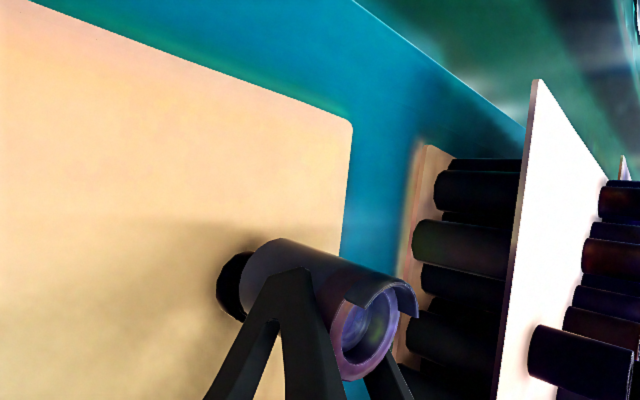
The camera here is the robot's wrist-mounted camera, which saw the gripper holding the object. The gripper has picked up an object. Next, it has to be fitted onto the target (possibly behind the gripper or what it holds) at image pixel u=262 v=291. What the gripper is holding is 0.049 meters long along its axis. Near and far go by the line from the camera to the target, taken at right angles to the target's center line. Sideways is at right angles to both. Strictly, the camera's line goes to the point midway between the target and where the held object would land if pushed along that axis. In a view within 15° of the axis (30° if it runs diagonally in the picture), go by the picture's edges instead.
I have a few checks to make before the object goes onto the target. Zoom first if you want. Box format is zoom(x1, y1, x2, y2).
zoom(210, 160, 450, 400)
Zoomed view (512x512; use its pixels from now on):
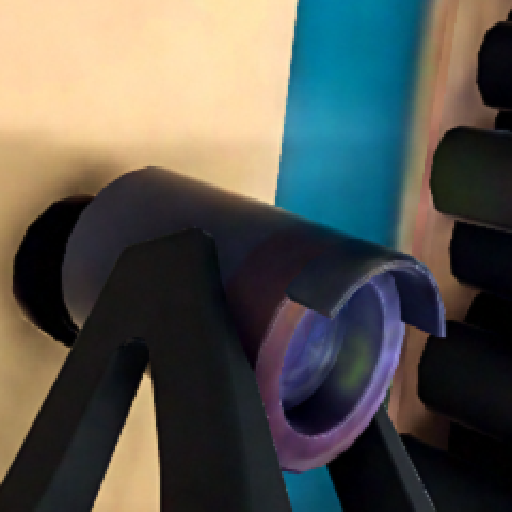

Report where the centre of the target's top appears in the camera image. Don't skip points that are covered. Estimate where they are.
[112, 279]

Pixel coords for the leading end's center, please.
[139, 254]

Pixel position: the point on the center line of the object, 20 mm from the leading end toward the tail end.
[218, 295]

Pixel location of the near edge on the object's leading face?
[71, 224]

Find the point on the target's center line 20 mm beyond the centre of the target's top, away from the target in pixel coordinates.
[192, 315]

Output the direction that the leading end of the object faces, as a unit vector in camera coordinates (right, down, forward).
[-0.67, -0.15, 0.72]

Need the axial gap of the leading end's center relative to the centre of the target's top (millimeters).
1.6

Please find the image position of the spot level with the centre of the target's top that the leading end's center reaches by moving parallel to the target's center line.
[133, 252]

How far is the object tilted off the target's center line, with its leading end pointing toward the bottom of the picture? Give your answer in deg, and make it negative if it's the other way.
-4

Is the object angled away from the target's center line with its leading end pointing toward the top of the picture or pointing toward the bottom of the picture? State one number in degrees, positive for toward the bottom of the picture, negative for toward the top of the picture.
-4

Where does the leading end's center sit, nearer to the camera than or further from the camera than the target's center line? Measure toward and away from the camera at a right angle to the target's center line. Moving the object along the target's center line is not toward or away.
further

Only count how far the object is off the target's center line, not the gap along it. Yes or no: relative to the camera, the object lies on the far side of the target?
Yes

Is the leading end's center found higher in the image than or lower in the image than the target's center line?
higher

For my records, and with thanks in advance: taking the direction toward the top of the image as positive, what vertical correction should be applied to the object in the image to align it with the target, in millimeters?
-5.5 mm
